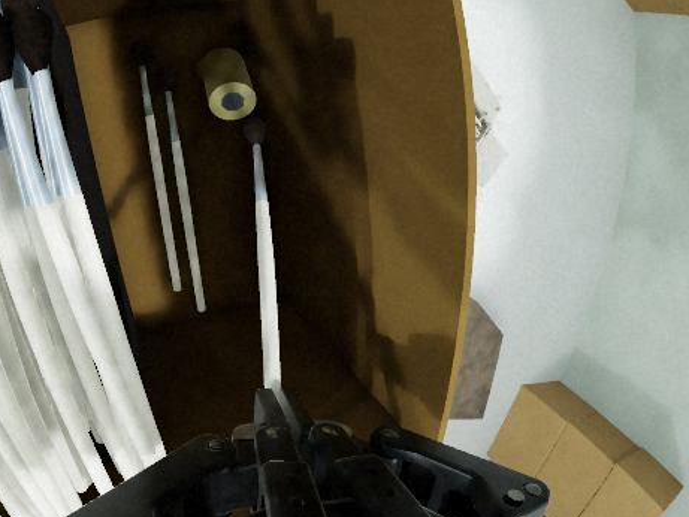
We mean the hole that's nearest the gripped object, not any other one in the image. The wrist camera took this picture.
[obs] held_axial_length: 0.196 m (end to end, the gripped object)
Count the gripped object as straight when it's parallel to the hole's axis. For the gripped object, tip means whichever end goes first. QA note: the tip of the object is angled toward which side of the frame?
Right
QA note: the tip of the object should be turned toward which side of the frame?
Left
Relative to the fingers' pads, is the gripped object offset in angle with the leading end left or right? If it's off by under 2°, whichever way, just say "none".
none
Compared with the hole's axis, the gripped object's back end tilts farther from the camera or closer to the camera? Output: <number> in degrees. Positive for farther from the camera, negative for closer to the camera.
+8
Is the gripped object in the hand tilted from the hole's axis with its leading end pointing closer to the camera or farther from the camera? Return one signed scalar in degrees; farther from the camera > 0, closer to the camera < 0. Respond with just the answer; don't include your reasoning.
-8
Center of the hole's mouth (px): (232, 101)
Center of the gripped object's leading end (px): (254, 120)
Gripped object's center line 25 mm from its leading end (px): (257, 153)
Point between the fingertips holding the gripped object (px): (273, 409)
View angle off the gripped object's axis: 45°
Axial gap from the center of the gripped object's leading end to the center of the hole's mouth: 23.8 mm
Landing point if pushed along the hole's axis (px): (247, 99)
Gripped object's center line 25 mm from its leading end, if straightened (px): (262, 147)
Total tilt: 11°
